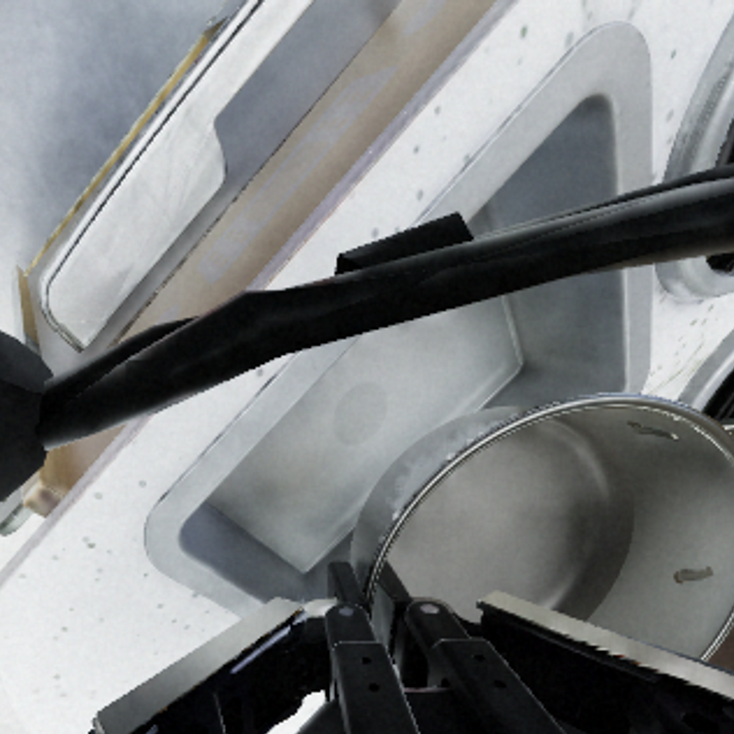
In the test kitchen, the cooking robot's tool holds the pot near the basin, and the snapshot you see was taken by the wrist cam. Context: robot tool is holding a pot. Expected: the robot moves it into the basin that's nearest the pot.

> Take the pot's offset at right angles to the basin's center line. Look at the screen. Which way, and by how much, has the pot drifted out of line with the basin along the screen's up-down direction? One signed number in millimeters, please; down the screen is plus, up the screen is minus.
+18 mm
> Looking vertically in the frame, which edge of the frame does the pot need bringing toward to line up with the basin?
The top edge
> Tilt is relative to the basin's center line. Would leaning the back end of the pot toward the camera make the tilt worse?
Yes
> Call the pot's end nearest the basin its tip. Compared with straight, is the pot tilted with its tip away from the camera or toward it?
It's tilted with its tip away from the camera.
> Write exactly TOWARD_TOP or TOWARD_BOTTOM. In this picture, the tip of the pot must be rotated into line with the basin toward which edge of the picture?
TOWARD_TOP
